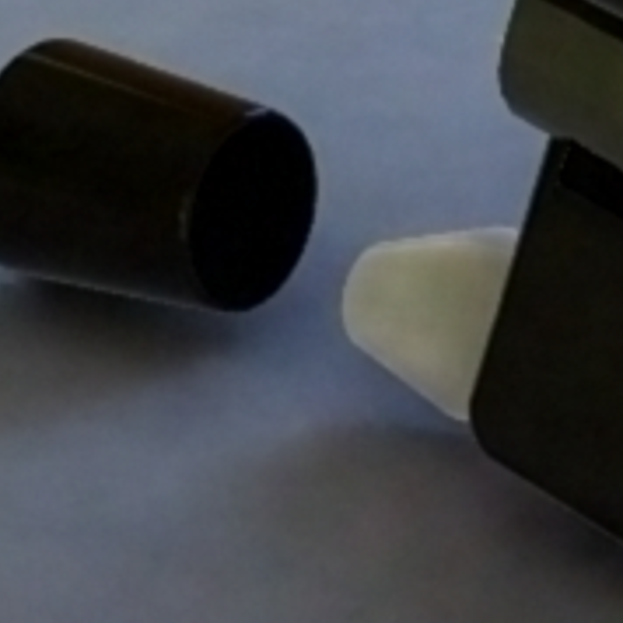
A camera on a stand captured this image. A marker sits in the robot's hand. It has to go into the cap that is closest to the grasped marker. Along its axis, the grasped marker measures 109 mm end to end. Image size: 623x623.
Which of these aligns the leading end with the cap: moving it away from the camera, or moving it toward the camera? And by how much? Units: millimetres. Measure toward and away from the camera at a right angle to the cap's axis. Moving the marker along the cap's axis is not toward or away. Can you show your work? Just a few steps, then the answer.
Leading end at [376, 294], cap at [252, 212]
Gap along the axis ≈ 15.7 mm
Pushed straight in, it lands at [217, 249]
Its miss has a component of 23.3 px toward the camera
Scale that way ≈ 7.93 px/mm
Offset = 23.3 / 7.93 = 2.9 mm
=> Away, 2.9 mm
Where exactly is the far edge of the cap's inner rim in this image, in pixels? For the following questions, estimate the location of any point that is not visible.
[306, 228]
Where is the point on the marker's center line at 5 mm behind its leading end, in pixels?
[429, 309]
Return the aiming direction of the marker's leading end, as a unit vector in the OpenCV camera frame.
[-0.72, -0.17, 0.67]
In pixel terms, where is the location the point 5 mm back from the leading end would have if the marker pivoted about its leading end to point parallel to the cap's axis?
[429, 310]
